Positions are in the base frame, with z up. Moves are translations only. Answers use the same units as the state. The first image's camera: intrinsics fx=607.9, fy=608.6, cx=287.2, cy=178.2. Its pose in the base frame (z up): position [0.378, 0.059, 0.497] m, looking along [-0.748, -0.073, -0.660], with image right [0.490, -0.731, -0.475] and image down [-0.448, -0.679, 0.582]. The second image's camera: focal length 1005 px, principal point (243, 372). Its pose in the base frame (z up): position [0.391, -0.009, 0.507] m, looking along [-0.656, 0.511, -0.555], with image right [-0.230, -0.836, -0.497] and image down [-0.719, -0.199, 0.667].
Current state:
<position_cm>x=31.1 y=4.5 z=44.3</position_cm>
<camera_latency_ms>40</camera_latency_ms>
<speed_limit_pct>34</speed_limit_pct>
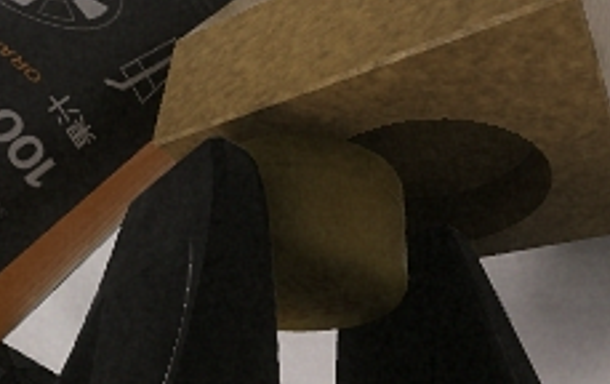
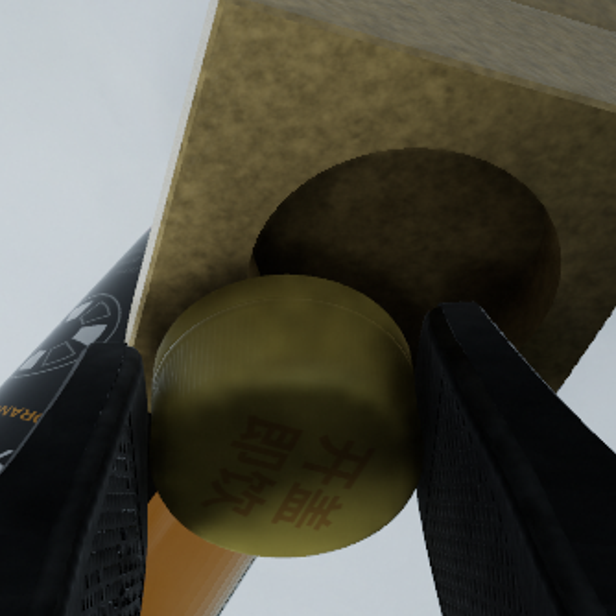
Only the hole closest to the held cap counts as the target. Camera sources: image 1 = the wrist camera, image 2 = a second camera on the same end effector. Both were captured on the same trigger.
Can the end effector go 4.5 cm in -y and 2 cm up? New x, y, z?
x=31.1 y=0.0 z=46.3

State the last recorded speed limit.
34%

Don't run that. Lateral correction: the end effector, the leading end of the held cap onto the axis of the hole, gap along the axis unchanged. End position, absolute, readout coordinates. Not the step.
x=32.2 y=3.1 z=43.5
